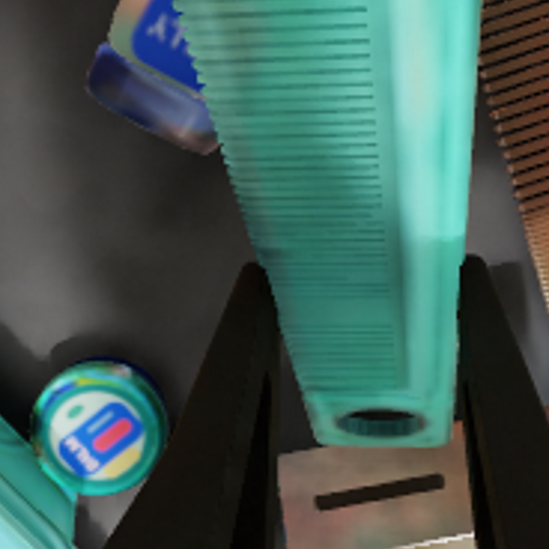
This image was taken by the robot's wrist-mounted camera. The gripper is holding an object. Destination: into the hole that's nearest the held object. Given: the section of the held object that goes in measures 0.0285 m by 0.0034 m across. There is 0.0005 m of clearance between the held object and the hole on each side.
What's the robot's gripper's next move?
Tilt the object's tail end 25.8° away from the viewer, pivoting on its leading end. Turn it 12.2° anticlockwise, as seen from its tail end. Shift the object 2.7 mm to the left. Then guide it straight in.
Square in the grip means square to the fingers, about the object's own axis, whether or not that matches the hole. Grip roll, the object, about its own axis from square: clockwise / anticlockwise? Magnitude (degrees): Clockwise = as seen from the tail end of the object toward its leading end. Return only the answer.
clockwise, 0.7°
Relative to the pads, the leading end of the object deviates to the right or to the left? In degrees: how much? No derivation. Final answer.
right, 0.3°
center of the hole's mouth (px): (379, 492)
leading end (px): (384, 439)
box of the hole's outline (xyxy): [312, 472, 447, 512]
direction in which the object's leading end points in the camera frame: [0.14, 0.52, 0.84]
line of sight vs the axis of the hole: 40.0°
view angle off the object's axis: 17.1°
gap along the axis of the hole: 16.3 mm
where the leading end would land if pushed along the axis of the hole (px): (391, 490)
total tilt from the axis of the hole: 25.8°
